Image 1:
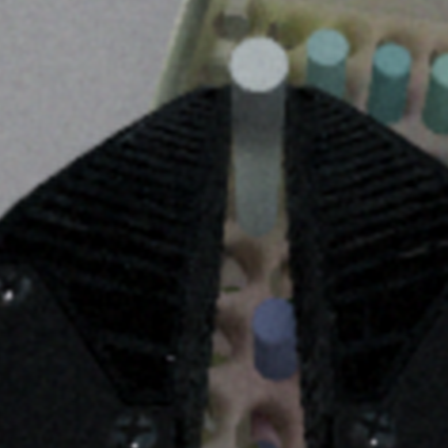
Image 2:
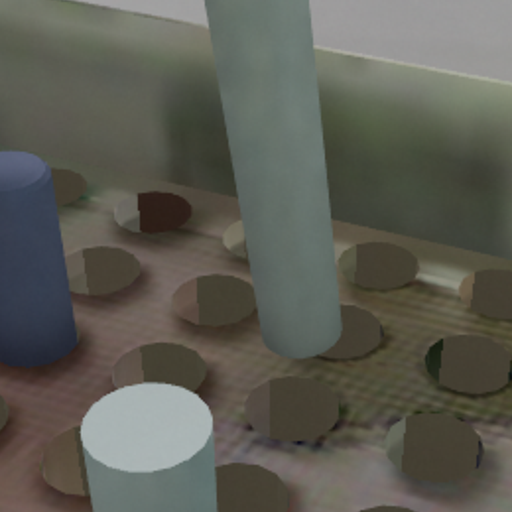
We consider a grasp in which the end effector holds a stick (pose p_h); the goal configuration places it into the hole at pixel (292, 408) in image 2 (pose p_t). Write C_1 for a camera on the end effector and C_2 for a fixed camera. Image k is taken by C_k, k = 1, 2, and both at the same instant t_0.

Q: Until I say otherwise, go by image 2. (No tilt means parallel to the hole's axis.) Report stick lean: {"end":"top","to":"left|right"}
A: {"end":"top","to":"left"}
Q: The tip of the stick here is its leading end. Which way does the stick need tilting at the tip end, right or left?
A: Left
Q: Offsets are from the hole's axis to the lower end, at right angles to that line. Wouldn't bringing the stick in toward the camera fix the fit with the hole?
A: Yes
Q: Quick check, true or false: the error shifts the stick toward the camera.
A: False
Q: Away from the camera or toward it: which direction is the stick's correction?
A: Toward the camera.
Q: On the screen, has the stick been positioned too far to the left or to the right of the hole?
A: It has been positioned too far to the right.
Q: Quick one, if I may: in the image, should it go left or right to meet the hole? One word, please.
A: left
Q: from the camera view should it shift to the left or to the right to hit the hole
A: to the left
